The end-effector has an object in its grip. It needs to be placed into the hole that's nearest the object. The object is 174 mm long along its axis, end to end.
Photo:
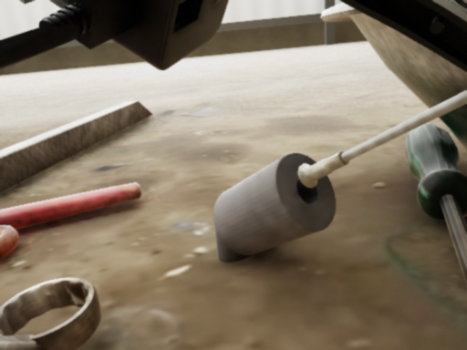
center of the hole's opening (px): (307, 190)
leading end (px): (304, 177)
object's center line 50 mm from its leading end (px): (437, 111)
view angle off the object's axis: 52°
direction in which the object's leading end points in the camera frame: [-0.58, 0.36, 0.73]
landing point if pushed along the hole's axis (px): (300, 179)
